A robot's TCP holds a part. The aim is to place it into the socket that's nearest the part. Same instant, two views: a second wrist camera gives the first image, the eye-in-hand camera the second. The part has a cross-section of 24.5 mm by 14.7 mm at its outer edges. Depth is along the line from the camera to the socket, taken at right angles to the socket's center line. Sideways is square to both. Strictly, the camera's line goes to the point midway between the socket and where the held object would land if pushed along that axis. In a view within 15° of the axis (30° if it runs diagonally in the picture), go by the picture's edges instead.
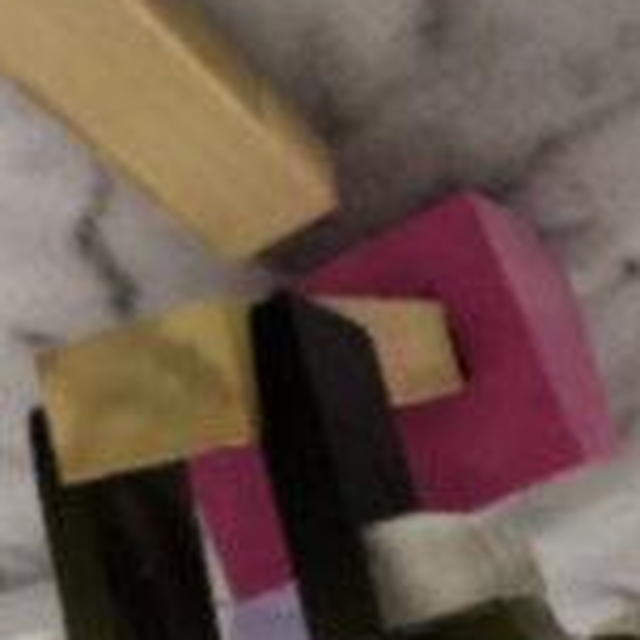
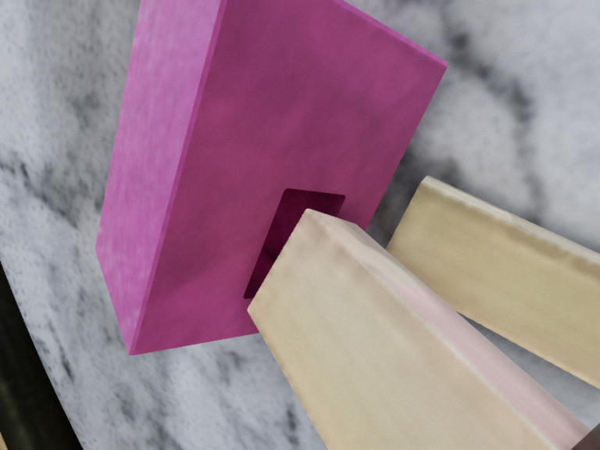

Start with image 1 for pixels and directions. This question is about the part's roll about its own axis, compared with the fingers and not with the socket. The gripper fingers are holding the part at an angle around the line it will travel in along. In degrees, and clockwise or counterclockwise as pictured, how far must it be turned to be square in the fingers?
7 degrees, counterclockwise

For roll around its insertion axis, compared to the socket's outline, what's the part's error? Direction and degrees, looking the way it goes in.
Clockwise 10°

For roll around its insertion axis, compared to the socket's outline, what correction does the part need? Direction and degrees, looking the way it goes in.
Counterclockwise 10°

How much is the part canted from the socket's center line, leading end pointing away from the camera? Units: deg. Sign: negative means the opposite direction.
1

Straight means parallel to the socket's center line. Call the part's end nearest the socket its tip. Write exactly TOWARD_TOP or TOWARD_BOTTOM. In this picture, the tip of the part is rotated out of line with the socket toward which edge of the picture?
TOWARD_TOP

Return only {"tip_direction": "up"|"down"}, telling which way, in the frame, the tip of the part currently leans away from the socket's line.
{"tip_direction": "up"}

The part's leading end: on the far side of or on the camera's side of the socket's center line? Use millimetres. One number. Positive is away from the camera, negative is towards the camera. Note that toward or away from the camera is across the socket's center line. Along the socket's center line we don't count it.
-1.6

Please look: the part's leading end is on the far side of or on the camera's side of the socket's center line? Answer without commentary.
Camera's side
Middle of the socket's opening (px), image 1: (384, 362)
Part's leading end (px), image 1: (382, 363)
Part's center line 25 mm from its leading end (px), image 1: (322, 370)
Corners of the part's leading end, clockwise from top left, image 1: (305, 338), (441, 299), (463, 388), (327, 423)
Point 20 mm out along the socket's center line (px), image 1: (335, 361)
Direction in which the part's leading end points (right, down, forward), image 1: [0.38, -0.03, 0.92]
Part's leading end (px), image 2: (301, 265)
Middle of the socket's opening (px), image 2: (294, 247)
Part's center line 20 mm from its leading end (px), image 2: (361, 337)
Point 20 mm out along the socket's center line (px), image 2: (354, 310)
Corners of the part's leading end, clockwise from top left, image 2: (305, 206), (356, 223), (298, 313), (245, 310)
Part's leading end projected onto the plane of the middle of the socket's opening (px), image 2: (289, 252)
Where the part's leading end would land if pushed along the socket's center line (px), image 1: (393, 363)
